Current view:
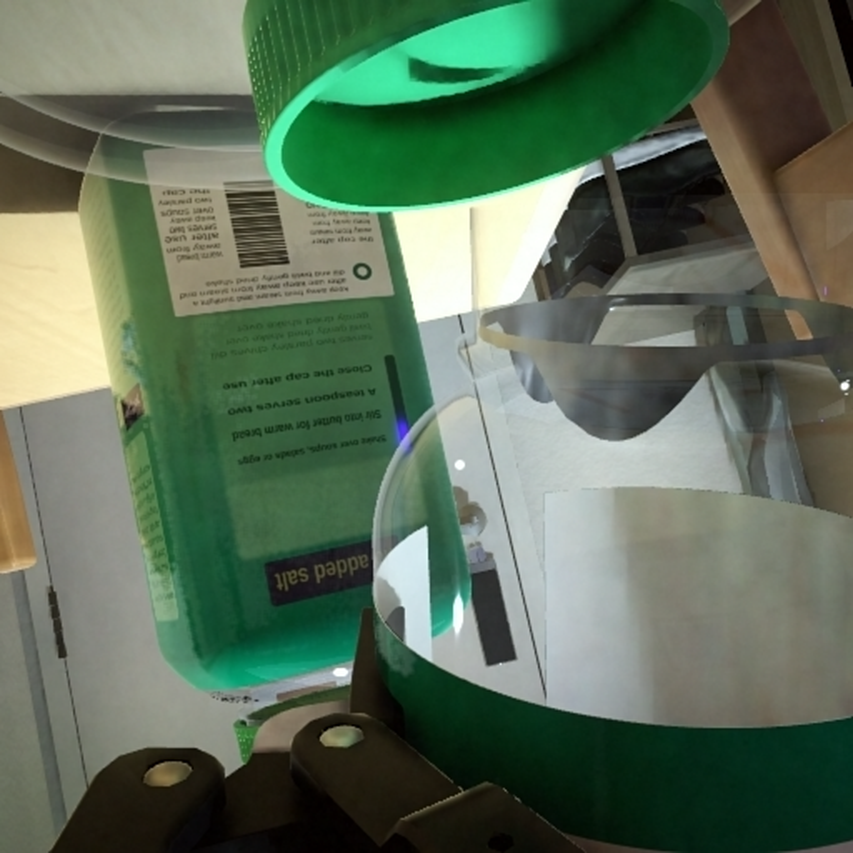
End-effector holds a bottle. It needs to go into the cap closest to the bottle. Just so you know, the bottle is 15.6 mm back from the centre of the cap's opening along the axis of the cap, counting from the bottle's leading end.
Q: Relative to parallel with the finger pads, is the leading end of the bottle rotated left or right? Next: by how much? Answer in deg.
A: 0 degrees
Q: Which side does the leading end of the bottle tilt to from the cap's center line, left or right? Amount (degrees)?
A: Right, 14 degrees
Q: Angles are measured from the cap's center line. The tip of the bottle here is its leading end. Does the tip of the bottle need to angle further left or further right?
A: Further left
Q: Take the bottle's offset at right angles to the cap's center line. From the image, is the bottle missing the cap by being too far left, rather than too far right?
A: No
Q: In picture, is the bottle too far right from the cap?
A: Yes
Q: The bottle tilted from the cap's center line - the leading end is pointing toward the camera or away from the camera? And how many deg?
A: Toward, 18 degrees
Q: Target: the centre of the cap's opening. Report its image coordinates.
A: (493, 116)
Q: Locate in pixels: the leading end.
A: (669, 200)
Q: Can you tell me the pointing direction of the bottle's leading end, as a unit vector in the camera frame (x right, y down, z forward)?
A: [-0.04, -0.97, -0.24]
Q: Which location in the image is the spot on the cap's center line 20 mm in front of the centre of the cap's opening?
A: (529, 266)
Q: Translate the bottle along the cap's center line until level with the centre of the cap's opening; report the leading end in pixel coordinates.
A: (640, 85)
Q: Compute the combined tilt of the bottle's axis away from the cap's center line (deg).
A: 23 degrees
